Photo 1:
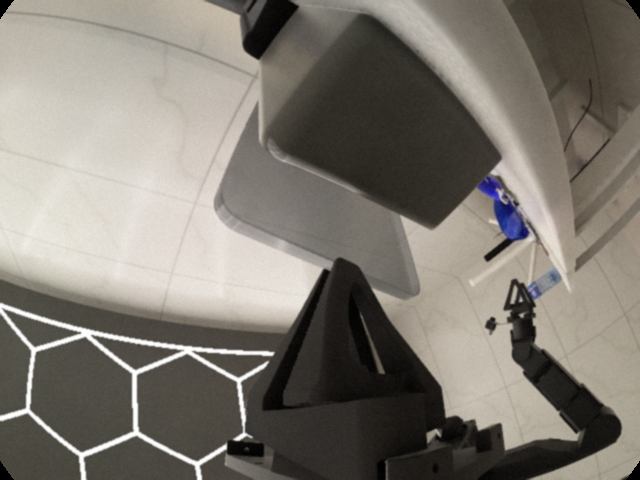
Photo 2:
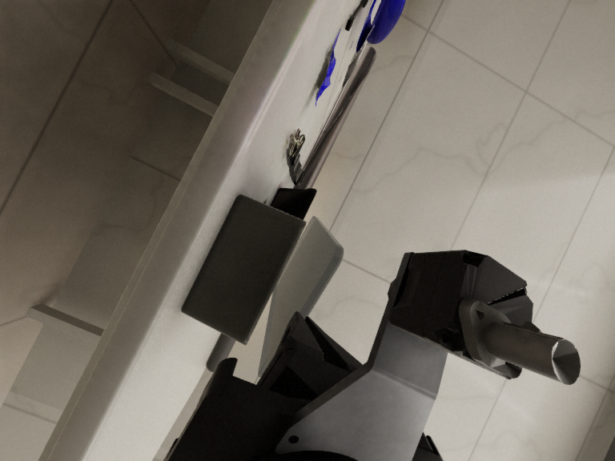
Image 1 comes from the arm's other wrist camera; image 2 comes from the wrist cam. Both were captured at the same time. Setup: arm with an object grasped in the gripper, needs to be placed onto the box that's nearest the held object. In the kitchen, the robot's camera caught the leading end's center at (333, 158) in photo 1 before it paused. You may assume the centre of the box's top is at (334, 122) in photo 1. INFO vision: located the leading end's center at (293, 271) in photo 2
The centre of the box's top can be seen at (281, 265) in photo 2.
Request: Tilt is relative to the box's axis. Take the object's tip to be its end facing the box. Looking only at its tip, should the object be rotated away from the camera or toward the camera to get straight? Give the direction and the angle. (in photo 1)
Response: Away from the camera, 3°

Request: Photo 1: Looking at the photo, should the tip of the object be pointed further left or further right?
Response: It should be pointed further left.

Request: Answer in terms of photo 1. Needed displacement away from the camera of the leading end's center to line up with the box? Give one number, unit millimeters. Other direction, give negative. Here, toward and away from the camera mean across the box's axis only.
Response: 21.8

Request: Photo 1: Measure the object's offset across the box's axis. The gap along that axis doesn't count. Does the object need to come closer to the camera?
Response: No.

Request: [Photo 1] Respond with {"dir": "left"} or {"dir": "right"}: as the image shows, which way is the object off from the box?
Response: {"dir": "right"}

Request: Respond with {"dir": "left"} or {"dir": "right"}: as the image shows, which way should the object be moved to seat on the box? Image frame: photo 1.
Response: {"dir": "left"}

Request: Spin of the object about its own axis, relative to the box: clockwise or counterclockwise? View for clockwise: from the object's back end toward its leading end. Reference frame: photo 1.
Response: Counterclockwise
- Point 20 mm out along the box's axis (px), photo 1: (320, 140)
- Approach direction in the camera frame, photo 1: [0.56, -0.60, -0.57]
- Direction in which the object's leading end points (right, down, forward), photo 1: [0.60, -0.53, -0.60]
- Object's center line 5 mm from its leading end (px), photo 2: (297, 273)
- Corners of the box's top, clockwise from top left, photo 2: (299, 222), (307, 221), (243, 351), (267, 287)
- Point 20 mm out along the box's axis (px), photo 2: (293, 271)
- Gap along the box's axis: 17.9 mm
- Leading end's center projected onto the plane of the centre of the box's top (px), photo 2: (281, 266)
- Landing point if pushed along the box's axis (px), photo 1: (347, 141)

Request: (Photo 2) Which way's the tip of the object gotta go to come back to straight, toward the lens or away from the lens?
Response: Away

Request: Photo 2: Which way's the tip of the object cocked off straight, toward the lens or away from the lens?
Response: Toward
